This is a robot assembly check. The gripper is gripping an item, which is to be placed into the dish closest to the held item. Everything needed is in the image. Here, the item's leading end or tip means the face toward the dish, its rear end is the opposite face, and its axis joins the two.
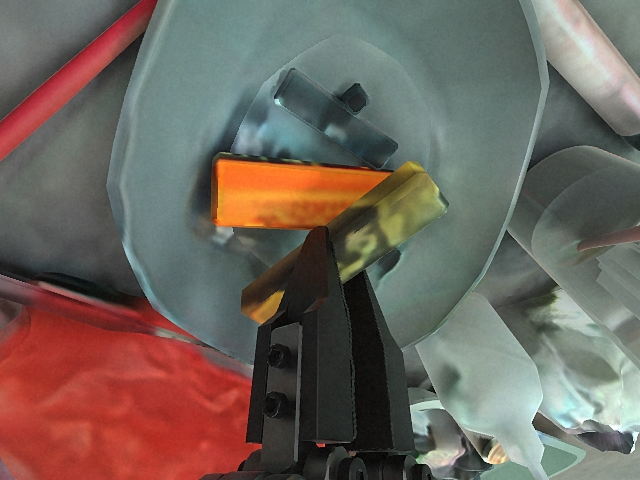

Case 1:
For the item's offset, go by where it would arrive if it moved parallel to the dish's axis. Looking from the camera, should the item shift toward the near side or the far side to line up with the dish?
Near side
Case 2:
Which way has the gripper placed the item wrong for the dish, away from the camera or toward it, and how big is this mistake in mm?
Away from the camera, 6.6 mm.
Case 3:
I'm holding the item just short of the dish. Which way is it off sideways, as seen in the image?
Left.
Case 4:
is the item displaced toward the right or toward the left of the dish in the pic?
toward the left
